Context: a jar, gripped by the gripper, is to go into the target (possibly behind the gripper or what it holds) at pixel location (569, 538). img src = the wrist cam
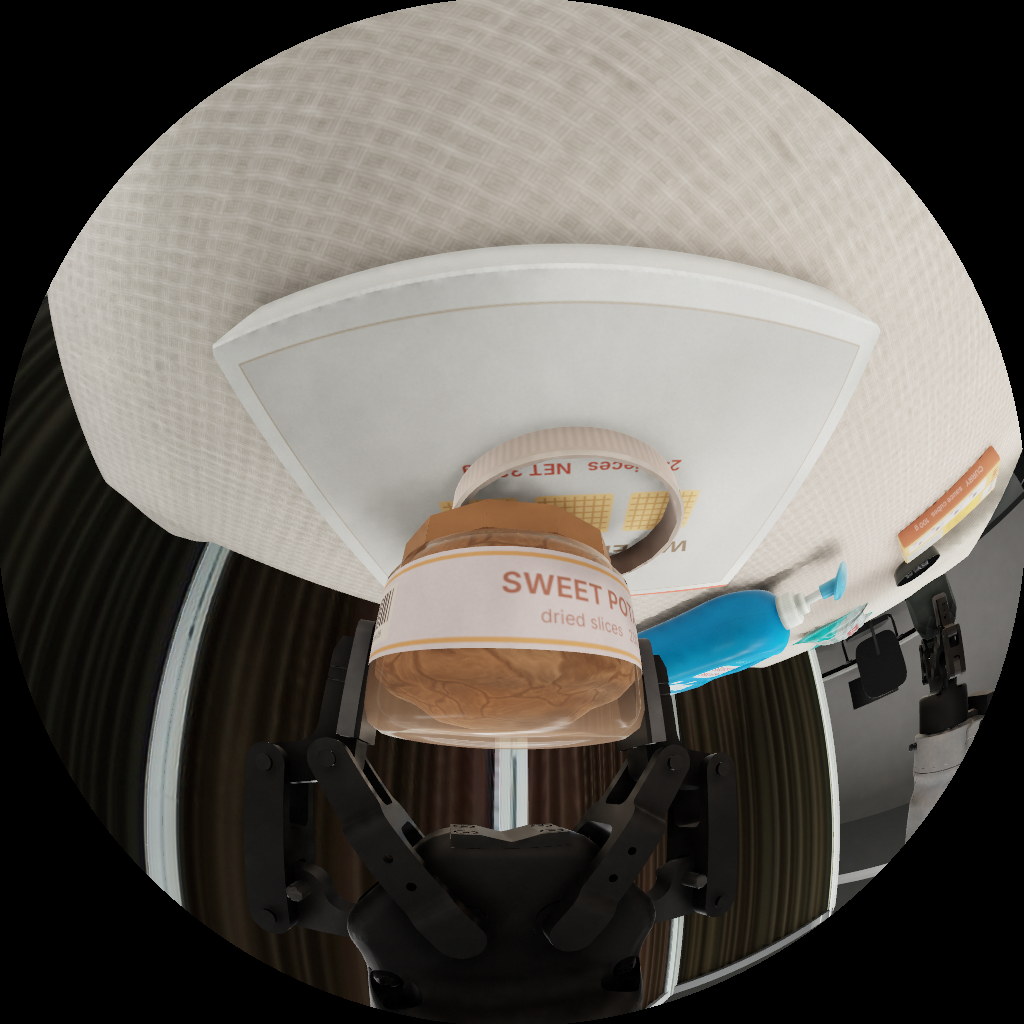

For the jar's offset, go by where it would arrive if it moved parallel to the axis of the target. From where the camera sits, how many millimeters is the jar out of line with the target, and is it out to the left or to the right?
22.6 mm, to the left
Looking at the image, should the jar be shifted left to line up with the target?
No
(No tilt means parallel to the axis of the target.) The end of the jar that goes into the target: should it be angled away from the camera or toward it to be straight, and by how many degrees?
Toward the camera, 2.5°
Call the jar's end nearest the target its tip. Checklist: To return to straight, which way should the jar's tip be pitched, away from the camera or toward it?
The tip should be pitched 2.5° toward the camera.
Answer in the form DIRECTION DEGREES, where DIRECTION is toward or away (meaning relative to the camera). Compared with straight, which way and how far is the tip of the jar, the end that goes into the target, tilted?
away 2.5
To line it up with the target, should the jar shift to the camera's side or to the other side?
the camera's side
